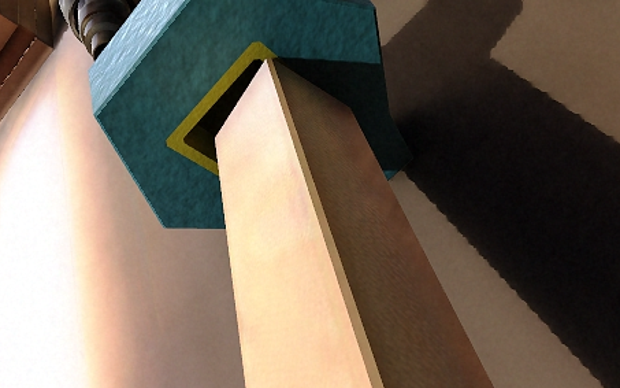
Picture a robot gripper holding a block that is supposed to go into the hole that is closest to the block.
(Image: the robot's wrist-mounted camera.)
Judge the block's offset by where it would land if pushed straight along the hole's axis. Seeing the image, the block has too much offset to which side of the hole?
The right
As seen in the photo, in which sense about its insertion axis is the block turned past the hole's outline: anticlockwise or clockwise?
anticlockwise
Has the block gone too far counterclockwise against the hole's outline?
Yes
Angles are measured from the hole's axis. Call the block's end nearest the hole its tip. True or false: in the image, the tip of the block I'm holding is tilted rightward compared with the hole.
True
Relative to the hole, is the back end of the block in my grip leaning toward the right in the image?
No
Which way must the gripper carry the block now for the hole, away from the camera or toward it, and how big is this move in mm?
Away from the camera, 1.1 mm.
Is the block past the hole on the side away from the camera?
No
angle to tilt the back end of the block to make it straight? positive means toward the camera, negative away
-10°
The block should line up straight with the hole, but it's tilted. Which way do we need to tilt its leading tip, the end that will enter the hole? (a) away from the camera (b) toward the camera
b
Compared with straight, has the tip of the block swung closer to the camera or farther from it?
farther
